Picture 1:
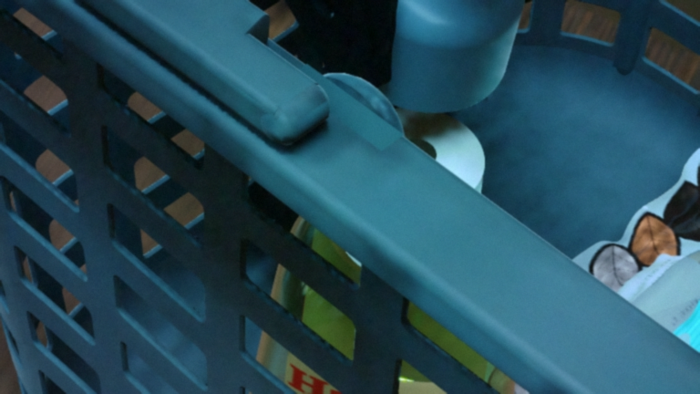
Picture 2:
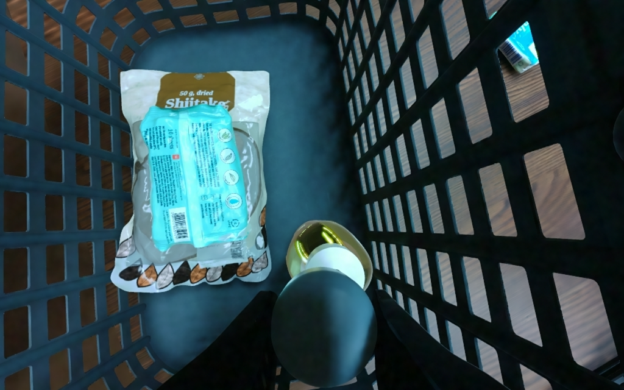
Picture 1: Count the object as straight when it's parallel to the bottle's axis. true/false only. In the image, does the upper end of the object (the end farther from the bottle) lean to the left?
false

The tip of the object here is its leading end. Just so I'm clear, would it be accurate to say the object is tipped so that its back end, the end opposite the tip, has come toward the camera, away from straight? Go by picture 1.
Yes

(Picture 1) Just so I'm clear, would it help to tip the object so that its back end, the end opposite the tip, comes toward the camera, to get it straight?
No

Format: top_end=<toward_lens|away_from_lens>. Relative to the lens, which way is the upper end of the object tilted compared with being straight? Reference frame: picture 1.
top_end=toward_lens

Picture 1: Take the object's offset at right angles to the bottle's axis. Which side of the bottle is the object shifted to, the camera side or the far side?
The far side, 11.2 mm.

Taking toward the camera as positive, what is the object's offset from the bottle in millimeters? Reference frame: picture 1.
-11.2 mm

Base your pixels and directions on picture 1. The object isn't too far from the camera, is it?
Yes, it is.

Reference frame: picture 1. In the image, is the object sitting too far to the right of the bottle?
No

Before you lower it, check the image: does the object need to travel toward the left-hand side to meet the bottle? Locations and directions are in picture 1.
No
